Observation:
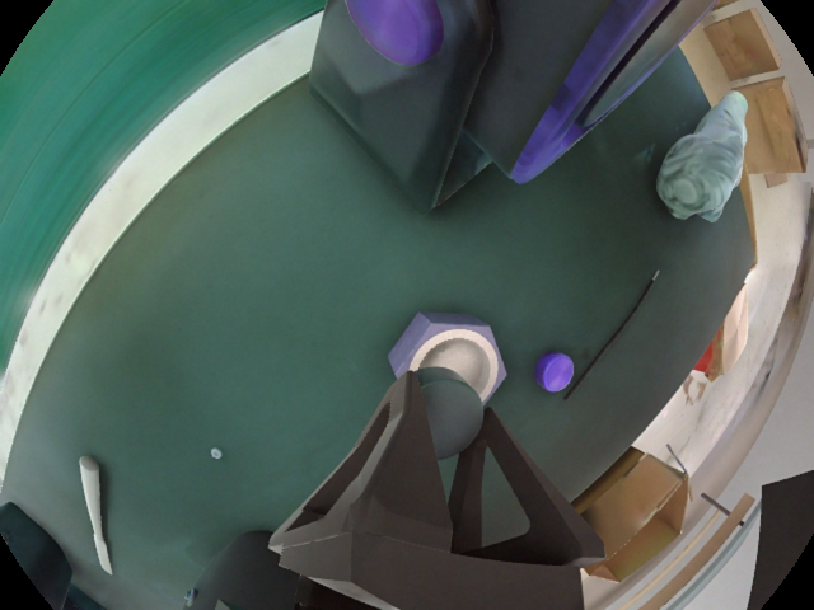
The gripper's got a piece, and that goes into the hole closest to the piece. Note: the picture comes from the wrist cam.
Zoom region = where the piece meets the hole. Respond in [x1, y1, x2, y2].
[290, 260, 550, 520]
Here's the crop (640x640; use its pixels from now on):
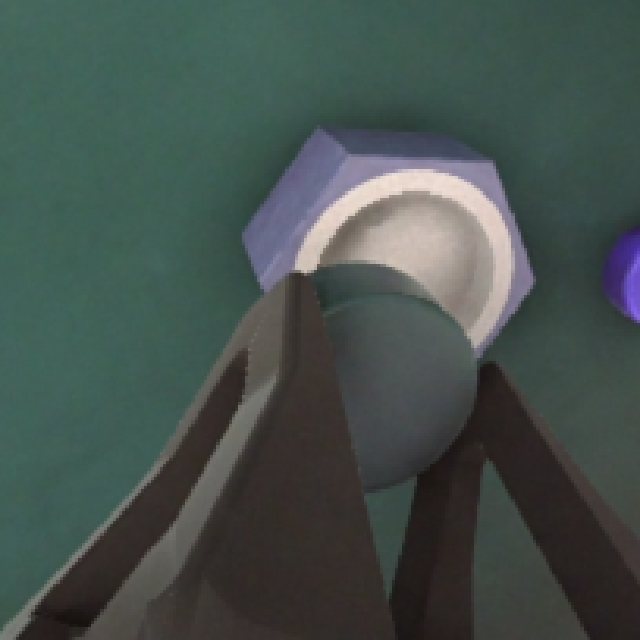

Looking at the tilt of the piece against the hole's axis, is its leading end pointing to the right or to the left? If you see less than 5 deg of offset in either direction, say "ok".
ok

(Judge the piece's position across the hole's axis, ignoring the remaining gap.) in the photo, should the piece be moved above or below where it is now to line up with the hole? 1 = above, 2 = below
1

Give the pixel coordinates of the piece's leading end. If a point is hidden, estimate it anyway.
(345, 361)

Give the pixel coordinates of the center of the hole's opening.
(406, 283)

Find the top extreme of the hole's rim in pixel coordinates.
(411, 191)

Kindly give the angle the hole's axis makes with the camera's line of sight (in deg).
30

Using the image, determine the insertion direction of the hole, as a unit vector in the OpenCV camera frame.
[-0.19, -0.18, 0.97]

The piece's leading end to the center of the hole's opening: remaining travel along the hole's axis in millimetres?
21.5 mm

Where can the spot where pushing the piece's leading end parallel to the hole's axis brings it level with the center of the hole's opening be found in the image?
(319, 312)

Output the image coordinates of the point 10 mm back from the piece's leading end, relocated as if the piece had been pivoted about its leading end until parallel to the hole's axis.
(360, 388)
